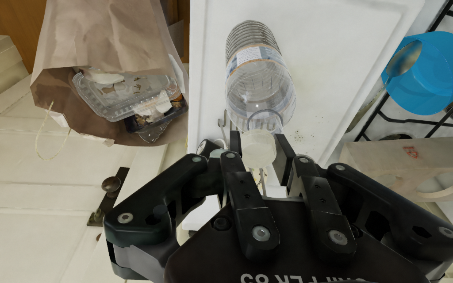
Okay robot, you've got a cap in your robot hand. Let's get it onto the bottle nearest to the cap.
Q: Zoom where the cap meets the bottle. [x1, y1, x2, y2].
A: [190, 100, 290, 200]
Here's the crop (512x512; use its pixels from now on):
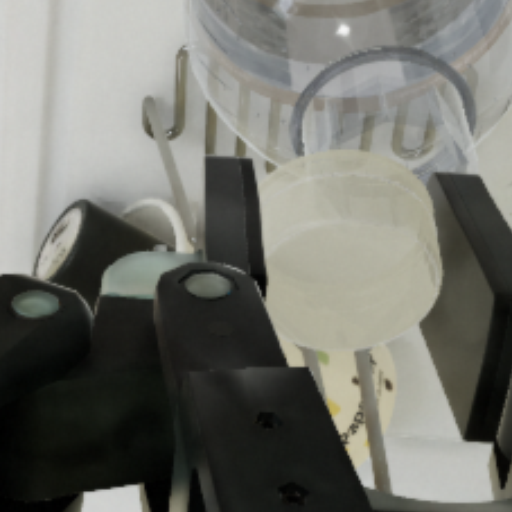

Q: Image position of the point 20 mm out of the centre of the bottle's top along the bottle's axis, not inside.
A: (410, 270)

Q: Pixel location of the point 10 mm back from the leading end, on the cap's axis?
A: (342, 273)

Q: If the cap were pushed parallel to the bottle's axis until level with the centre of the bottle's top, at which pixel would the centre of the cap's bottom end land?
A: (332, 192)

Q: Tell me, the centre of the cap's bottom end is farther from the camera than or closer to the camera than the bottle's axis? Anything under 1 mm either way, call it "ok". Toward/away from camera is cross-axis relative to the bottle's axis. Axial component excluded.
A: farther

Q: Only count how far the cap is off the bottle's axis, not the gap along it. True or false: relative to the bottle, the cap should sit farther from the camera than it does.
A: False

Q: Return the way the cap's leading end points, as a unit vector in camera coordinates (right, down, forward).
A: [0.01, -0.67, 0.74]

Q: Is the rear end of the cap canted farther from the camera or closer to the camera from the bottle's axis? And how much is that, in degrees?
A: 0°

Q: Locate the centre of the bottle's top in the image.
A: (391, 173)

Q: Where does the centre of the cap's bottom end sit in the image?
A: (336, 223)

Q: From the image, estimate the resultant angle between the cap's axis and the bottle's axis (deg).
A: 0°
